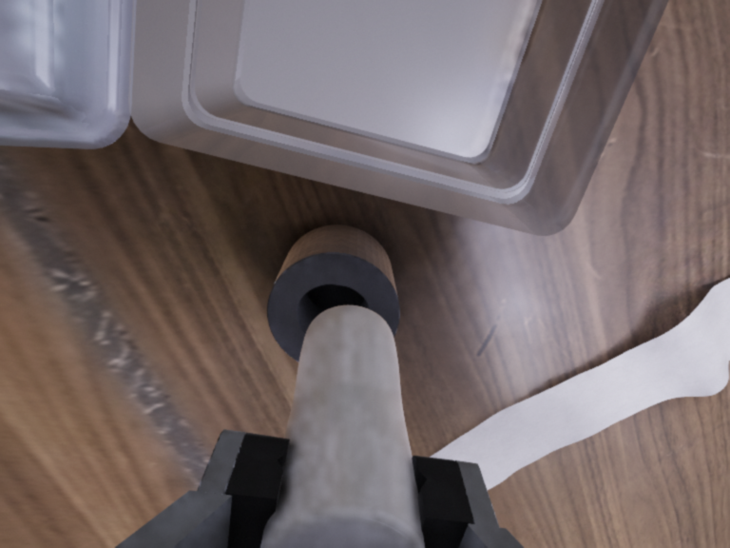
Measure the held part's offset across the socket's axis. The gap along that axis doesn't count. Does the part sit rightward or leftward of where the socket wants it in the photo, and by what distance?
Rightward, 6.9 mm
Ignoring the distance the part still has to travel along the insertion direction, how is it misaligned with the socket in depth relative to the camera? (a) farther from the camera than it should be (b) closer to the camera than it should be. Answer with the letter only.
b
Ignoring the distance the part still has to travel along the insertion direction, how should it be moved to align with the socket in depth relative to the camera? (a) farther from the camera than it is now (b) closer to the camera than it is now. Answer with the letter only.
a
